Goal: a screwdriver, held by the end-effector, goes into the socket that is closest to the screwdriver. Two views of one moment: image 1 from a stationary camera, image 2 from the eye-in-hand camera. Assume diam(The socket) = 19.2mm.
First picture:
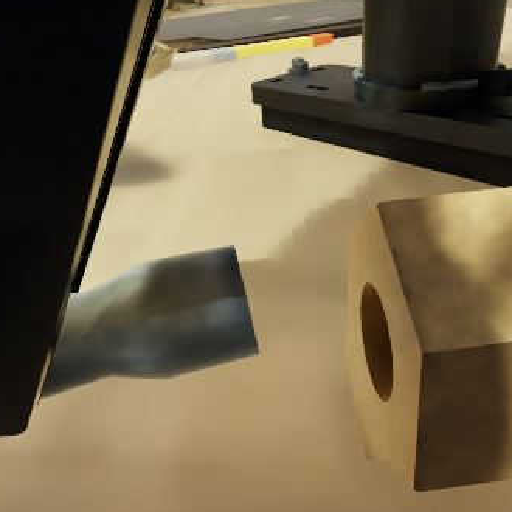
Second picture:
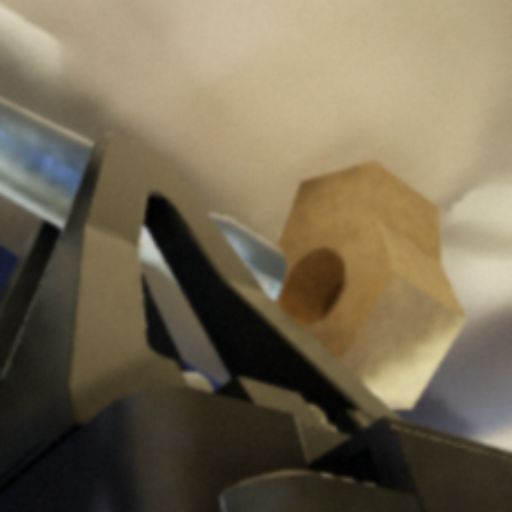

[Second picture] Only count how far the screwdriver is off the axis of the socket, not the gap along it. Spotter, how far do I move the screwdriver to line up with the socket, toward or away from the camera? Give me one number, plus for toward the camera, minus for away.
-8.8 mm

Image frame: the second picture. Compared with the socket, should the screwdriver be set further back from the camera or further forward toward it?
Further back

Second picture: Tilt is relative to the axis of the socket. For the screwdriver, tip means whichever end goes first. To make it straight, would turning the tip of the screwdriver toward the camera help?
No
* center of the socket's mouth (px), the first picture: (375,341)
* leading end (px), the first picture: (246,299)
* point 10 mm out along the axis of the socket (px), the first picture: (313,349)
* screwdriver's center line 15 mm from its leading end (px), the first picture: (147,322)
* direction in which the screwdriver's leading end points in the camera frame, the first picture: [0.97, -0.23, 0.07]
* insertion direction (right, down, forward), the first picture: [0.99, -0.12, 0.05]
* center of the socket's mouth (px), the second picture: (312,286)
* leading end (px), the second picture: (259,285)
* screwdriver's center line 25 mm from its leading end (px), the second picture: (160,231)
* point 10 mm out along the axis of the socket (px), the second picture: (281,268)
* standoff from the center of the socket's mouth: 19.6 mm
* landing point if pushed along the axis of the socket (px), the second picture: (322,321)
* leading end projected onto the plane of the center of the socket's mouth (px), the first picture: (375,284)

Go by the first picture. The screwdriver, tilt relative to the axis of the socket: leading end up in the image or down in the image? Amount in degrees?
6° up

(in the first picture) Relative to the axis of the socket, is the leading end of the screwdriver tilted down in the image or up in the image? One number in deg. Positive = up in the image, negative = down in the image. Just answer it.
6
